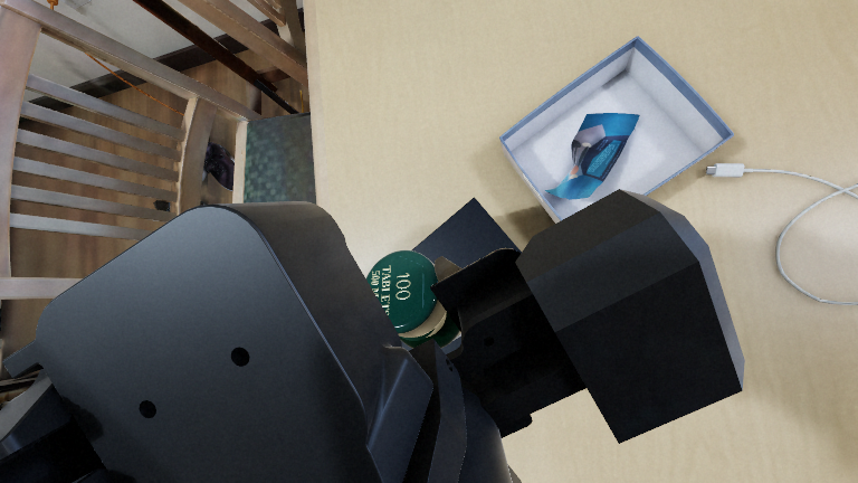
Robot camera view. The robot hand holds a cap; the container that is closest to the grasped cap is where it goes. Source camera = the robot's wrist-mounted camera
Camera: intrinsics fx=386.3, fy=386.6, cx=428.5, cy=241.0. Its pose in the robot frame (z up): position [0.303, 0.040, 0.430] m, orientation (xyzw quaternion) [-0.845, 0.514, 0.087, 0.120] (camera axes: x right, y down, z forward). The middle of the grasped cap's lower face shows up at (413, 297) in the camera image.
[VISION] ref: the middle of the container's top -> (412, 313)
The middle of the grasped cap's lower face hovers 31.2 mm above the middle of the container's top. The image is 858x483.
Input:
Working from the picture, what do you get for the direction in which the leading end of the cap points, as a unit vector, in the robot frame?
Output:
[-0.16, -0.22, -0.96]
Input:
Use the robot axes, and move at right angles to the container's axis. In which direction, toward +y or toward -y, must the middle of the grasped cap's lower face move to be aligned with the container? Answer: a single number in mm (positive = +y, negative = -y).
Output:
+4
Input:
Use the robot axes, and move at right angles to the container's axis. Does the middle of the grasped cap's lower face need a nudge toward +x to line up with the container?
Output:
No
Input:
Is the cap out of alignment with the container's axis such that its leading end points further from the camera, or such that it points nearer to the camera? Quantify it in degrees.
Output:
Nearer, 5 degrees
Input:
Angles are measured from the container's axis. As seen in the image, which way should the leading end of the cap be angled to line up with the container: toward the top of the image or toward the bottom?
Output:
top
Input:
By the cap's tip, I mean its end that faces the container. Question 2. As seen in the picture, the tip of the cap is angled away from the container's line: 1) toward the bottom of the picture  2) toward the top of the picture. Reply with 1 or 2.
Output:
1
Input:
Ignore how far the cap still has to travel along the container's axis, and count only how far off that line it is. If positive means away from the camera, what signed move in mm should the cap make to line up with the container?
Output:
+12 mm
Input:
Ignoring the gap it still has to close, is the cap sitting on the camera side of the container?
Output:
Yes
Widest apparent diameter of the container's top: 54 px
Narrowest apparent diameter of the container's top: 50 px
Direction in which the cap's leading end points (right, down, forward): [0.37, 0.34, 0.86]
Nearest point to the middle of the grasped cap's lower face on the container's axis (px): (393, 317)
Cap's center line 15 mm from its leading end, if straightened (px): (403, 298)
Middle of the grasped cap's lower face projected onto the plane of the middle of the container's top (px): (429, 296)
